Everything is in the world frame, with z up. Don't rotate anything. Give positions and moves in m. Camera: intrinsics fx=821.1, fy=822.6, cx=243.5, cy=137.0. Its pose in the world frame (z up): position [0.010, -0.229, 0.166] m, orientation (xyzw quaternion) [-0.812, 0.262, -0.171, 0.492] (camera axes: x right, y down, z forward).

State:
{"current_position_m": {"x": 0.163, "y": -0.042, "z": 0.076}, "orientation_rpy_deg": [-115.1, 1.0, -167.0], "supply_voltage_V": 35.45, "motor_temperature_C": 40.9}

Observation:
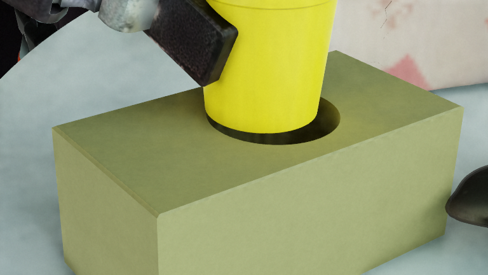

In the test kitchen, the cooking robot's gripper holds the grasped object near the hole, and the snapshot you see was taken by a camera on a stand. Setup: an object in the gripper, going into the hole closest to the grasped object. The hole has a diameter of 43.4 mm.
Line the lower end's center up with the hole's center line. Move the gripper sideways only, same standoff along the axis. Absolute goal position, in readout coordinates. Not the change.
{"x": 0.164, "y": -0.047, "z": 0.076}

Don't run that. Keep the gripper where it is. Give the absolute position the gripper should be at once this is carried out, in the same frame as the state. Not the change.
{"x": 0.163, "y": -0.042, "z": 0.076}
